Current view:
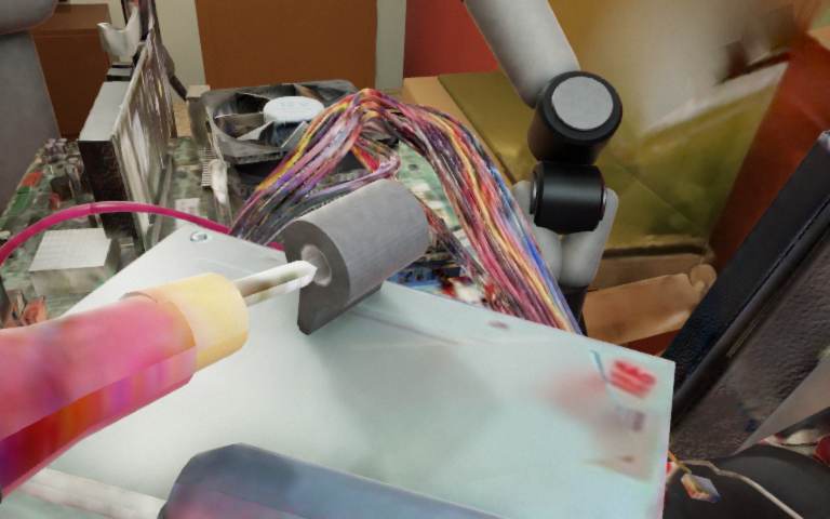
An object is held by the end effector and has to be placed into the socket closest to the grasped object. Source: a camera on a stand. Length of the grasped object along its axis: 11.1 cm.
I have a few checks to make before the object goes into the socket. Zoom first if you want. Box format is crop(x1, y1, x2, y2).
crop(200, 210, 380, 390)
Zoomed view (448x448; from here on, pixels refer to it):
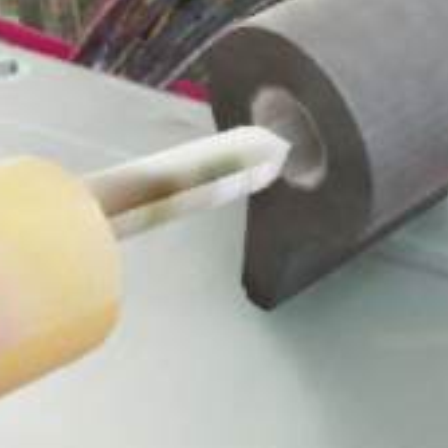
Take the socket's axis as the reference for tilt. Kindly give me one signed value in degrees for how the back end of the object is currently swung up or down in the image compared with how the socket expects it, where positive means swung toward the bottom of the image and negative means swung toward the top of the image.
-7°
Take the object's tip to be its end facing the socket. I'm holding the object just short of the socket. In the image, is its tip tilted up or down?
Down
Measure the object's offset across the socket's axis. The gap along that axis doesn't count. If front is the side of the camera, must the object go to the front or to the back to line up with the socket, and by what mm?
To the back, 3 mm.
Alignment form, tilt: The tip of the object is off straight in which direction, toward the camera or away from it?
The tip is off straight by 18° away from the camera.
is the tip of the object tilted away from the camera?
yes
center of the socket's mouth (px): (287, 138)
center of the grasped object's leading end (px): (291, 144)
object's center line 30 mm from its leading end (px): (31, 234)
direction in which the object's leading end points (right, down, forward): [0.49, -0.21, 0.84]
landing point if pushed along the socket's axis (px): (307, 135)
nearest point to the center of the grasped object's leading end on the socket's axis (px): (271, 147)
